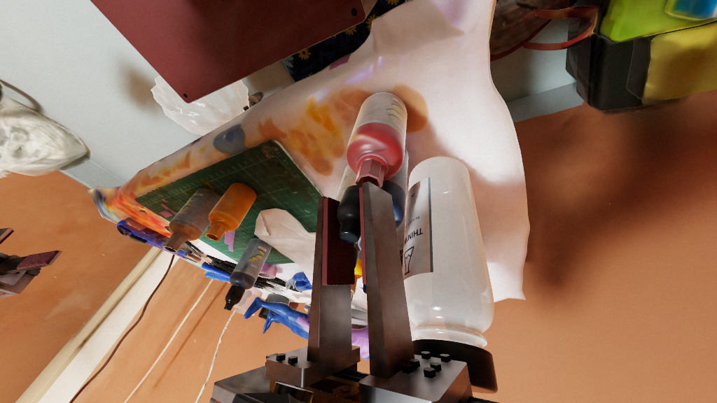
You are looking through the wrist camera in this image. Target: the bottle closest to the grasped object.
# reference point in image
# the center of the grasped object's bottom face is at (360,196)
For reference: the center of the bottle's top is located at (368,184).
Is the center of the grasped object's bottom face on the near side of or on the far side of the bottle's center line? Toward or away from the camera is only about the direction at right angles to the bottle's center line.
far side
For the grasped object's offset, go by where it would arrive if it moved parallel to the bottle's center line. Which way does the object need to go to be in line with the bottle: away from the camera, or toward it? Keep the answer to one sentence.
It needs to go toward the camera.
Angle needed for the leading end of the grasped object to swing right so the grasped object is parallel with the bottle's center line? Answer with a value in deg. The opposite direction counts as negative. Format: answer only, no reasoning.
-1
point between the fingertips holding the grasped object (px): (355,198)
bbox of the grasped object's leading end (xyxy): [343, 184, 377, 207]
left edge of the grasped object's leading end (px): (343,192)
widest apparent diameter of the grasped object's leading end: 35 px
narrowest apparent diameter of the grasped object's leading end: 22 px
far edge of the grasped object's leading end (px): (358,207)
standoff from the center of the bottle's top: 6 mm
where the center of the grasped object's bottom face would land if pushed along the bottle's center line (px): (362,189)
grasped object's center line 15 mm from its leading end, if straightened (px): (355,218)
